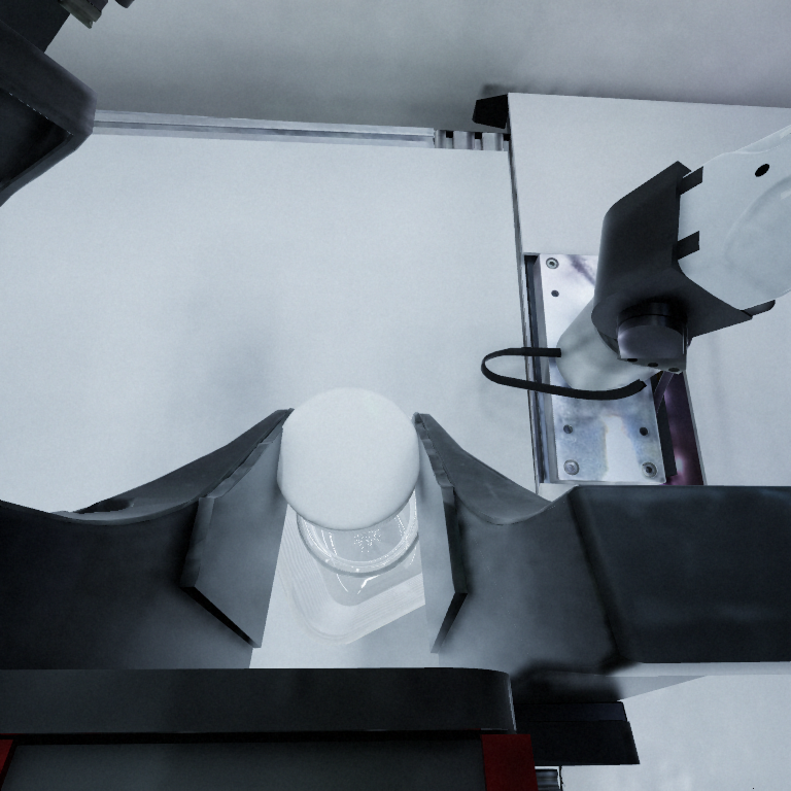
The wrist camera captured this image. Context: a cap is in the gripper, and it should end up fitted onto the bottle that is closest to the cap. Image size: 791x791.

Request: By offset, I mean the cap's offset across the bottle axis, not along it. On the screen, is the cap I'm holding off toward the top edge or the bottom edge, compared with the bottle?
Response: top
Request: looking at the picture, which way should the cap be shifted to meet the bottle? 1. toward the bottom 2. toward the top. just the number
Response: 1
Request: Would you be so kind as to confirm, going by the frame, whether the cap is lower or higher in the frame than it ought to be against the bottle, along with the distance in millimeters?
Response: Higher, 11 mm
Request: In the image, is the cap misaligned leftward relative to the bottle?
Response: Yes
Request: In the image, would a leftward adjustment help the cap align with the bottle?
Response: No
